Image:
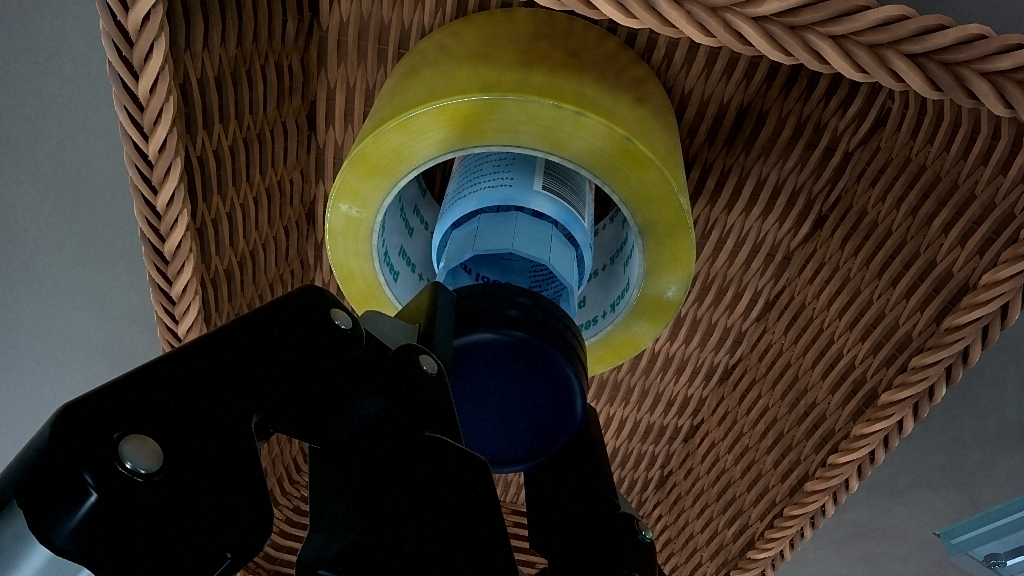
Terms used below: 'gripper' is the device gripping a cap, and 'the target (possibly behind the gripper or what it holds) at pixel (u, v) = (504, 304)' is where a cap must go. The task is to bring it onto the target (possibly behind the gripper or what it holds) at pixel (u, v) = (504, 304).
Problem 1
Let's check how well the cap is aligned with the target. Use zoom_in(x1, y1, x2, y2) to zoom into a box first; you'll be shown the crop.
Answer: zoom_in(290, 180, 620, 510)
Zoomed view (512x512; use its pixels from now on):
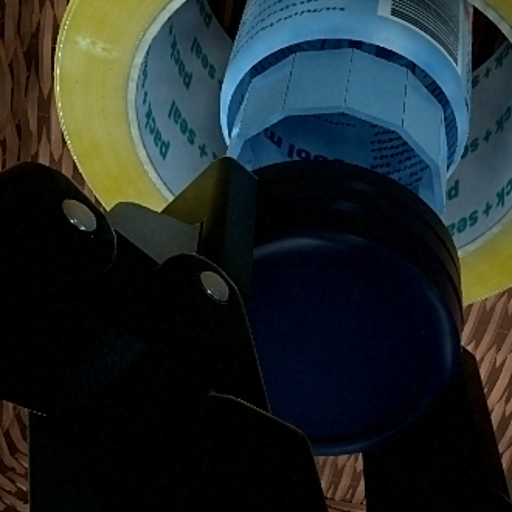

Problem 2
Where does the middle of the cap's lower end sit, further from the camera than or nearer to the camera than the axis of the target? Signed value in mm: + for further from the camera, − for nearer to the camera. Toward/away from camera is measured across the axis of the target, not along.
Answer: 0.1

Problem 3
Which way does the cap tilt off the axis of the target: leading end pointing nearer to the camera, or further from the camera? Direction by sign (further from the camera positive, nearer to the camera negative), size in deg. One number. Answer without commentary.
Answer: 9
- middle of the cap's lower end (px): (321, 274)
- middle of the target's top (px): (332, 193)
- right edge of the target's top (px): (444, 211)
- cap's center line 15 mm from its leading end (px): (311, 335)
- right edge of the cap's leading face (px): (458, 295)
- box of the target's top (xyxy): [221, 106, 443, 270]
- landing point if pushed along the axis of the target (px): (333, 194)
